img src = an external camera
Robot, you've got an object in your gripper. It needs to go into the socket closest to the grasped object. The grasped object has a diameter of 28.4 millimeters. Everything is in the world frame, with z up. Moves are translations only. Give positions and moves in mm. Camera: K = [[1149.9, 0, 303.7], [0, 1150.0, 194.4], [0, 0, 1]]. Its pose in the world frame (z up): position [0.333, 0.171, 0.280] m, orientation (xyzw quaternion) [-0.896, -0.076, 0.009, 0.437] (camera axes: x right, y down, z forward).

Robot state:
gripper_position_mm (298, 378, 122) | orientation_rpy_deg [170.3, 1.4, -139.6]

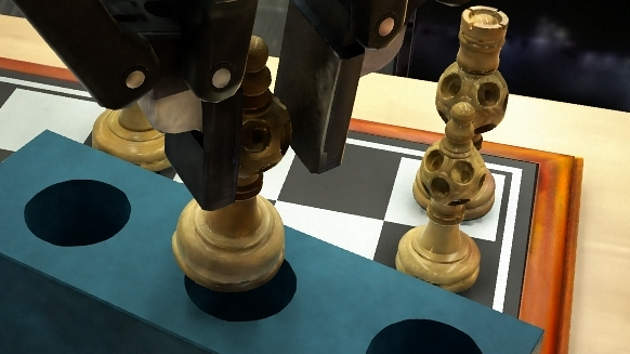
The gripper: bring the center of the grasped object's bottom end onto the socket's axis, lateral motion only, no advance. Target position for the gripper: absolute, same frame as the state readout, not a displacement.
(301, 381, 122)

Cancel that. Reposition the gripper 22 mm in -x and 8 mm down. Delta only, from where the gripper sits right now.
(-22, 0, -8)
